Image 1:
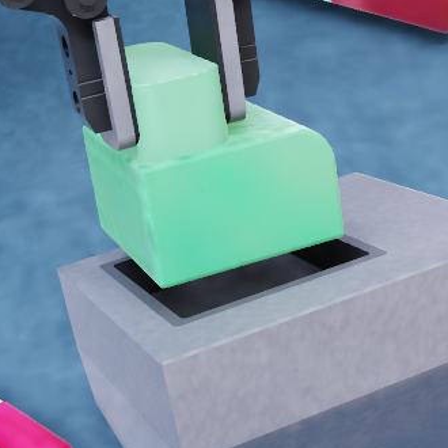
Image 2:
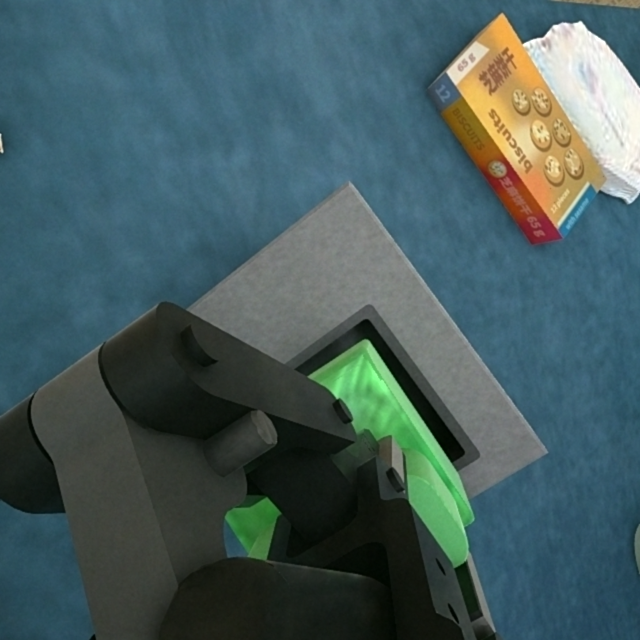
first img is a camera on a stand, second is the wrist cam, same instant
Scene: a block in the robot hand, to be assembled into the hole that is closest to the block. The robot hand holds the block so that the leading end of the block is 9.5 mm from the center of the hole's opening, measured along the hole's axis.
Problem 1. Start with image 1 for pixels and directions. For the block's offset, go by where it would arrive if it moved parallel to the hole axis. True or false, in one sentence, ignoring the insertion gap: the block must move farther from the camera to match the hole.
False, it must not move farther from the camera.

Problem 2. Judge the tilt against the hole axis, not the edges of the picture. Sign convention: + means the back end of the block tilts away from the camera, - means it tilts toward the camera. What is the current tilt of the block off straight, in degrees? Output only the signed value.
-3

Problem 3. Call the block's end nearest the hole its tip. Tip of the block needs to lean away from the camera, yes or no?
No

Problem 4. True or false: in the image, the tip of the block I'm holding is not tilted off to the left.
False

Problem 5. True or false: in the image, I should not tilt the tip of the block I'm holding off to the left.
True

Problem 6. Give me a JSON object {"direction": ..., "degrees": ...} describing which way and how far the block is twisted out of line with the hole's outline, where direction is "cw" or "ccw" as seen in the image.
{"direction": "cw", "degrees": 2}

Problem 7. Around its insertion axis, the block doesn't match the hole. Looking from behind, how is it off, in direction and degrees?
Clockwise by 2°

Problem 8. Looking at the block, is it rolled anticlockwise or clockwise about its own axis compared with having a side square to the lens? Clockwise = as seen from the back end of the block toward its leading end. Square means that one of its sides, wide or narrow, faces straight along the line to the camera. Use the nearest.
anticlockwise

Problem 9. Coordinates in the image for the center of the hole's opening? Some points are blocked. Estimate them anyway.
[234, 259]

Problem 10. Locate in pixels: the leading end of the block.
[216, 232]

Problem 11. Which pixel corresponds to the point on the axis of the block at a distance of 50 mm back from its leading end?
[192, 81]

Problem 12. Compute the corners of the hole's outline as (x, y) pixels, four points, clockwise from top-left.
[111, 265], [274, 212], [372, 253], [182, 319]

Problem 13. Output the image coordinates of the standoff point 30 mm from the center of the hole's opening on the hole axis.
[215, 171]

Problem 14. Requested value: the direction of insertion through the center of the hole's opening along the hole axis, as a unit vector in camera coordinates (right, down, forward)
[0.21, 0.94, 0.27]

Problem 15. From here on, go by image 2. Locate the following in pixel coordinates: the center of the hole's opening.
[344, 433]

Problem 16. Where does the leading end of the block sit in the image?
[339, 453]

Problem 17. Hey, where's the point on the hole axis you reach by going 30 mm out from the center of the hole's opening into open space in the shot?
[332, 464]

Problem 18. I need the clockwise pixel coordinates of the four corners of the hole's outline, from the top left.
[230, 415], [367, 316], [467, 453], [323, 542]

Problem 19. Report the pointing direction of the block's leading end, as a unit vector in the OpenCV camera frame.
[0.13, -0.06, 0.99]

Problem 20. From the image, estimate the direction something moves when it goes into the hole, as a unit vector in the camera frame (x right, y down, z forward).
[0.17, -0.12, 0.98]

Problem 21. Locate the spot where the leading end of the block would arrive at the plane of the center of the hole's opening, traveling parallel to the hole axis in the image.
[342, 443]

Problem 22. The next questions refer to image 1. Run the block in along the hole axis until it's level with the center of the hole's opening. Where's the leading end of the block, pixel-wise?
[222, 260]
